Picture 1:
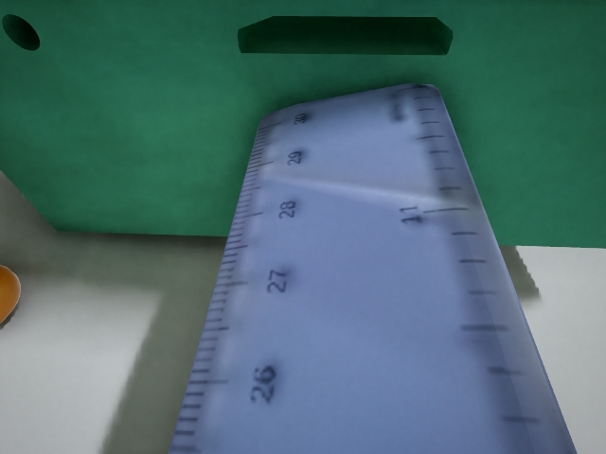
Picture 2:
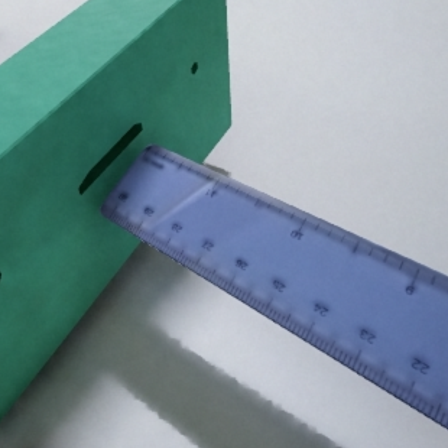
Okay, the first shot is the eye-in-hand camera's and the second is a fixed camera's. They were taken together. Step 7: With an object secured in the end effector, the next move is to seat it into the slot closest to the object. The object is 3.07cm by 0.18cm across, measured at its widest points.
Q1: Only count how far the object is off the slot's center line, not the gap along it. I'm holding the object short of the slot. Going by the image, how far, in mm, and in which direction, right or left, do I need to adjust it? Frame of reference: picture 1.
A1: 2 mm, right

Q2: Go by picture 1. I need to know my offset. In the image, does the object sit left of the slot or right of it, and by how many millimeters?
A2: Left of it, 2 mm

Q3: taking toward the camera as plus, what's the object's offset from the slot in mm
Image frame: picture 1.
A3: -9 mm

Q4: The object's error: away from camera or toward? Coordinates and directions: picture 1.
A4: Away from the camera.

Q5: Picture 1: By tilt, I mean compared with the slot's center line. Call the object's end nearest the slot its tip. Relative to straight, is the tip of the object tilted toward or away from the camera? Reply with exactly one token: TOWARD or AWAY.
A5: TOWARD

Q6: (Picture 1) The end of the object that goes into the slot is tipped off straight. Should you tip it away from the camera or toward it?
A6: away

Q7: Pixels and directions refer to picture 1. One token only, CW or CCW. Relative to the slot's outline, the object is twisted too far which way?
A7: CCW

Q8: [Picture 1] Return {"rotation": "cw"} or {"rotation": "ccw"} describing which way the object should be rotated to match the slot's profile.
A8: {"rotation": "cw"}

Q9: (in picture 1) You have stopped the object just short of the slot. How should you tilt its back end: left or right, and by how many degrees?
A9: Right, 3°

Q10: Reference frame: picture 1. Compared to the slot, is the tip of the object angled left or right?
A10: Right.
